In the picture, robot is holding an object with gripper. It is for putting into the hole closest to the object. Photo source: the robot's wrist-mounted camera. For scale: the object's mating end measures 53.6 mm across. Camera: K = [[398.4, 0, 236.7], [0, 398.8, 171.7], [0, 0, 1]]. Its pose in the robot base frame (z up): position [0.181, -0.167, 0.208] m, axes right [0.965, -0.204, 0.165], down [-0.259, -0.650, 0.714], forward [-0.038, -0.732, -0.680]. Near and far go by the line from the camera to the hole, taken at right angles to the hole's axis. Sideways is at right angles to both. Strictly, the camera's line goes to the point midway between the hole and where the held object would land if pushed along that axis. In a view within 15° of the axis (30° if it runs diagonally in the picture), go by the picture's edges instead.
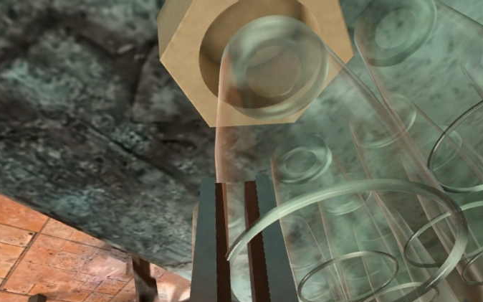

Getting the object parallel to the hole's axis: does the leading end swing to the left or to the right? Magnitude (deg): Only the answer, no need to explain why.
left, 1 deg
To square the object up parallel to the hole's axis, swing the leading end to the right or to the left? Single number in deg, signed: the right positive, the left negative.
-1
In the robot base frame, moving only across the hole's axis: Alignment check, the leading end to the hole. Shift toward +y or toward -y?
-y
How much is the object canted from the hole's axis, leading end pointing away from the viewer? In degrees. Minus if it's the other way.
5
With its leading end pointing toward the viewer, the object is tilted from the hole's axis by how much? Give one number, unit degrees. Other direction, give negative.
-5
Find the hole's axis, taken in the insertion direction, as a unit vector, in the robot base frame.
[0.00, 0.00, -1.00]
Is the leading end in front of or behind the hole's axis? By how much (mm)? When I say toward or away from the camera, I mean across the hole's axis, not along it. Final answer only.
in front, 2.8 mm
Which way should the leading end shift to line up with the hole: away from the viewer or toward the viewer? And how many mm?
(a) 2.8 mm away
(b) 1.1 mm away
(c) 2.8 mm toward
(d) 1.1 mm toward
a
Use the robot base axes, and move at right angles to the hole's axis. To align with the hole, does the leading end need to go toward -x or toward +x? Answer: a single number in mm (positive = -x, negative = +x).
2.2
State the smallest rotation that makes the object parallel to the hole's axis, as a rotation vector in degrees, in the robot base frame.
[4, 2, 0]
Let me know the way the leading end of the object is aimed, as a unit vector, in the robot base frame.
[0.04, -0.08, -1.00]
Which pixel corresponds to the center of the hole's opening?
(261,57)
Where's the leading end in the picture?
(271,66)
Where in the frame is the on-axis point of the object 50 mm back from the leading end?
(296,134)
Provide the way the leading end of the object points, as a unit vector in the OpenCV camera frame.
[-0.11, -0.67, 0.73]
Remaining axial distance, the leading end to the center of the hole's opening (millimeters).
13.5 mm
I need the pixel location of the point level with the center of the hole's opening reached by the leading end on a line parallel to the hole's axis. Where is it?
(264,50)
